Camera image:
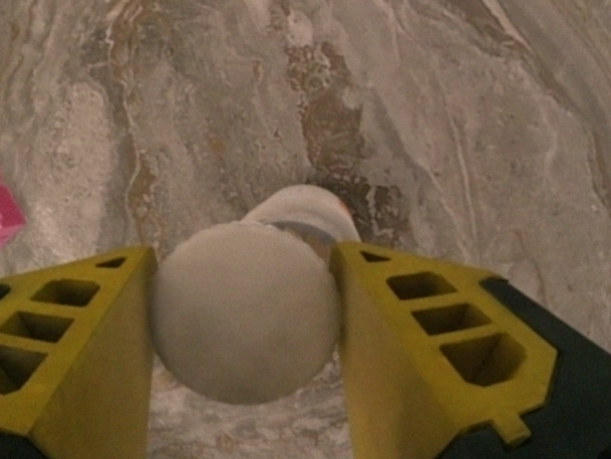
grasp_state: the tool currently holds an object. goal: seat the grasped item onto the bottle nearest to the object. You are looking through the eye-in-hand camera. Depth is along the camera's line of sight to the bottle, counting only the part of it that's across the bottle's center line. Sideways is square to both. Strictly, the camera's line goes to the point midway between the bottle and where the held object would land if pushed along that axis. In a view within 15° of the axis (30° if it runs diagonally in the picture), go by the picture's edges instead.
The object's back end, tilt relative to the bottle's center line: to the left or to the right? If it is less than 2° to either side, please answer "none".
right
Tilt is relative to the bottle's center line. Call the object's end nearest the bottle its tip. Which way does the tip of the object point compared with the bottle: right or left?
Left
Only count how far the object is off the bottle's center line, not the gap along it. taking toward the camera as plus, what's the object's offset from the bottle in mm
-5.1 mm
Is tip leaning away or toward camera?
away
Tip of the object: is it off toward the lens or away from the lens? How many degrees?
Away from the lens, 12°
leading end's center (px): (244, 305)
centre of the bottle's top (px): (288, 285)
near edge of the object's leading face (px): (276, 227)
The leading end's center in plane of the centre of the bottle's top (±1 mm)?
no
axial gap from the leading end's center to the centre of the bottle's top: 12.1 mm
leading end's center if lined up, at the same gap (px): (283, 300)
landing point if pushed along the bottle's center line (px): (252, 290)
